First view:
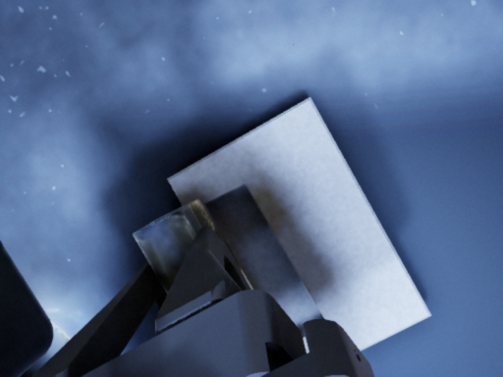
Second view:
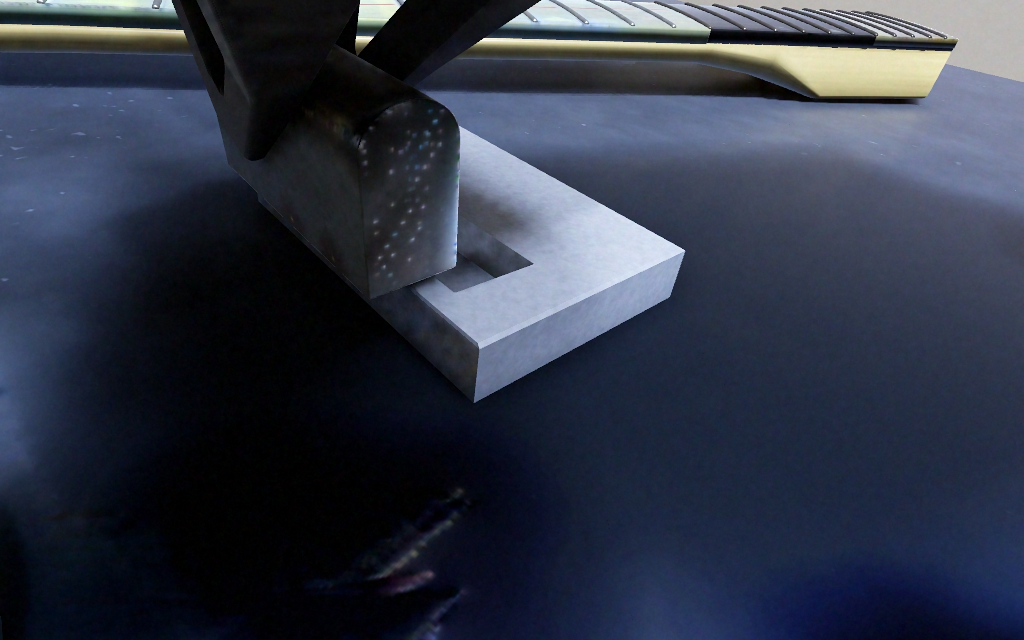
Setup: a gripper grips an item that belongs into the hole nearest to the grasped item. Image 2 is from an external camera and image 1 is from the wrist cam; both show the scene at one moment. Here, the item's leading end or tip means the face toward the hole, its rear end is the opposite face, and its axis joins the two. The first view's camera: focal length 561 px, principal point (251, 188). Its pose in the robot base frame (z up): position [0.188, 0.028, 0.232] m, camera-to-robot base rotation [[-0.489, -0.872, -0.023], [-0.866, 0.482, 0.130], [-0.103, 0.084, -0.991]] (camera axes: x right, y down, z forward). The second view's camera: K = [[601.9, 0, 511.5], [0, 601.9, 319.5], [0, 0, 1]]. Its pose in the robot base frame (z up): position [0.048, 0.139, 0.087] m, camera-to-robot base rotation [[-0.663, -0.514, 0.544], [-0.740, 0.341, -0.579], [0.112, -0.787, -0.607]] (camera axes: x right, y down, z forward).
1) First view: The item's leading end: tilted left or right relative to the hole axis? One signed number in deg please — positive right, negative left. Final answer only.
+2
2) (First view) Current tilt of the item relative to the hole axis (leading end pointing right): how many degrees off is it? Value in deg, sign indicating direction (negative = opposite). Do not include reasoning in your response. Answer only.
+2
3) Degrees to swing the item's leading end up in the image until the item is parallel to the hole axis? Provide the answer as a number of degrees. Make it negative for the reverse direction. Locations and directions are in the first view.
-3
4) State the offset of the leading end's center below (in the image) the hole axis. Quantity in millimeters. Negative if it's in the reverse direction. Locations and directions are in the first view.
+4
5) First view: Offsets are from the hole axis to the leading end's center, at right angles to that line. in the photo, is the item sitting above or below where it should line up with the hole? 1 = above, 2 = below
2
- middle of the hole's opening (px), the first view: (263, 265)
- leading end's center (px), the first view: (219, 277)
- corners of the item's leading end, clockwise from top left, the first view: (158, 218), (201, 194), (282, 336), (238, 357)
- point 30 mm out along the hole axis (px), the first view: (256, 285)
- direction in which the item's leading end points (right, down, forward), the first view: [0.14, -0.13, 0.98]
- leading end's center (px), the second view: (332, 212)
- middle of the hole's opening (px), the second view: (408, 213)
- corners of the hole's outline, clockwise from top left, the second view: (300, 169), (373, 154), (533, 264), (456, 294)
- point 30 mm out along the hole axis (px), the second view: (409, 82)
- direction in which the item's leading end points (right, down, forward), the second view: [-0.09, 0.75, 0.65]
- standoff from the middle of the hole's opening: 3 mm
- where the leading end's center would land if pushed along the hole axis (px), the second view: (333, 222)
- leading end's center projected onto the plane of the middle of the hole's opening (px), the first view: (221, 275)
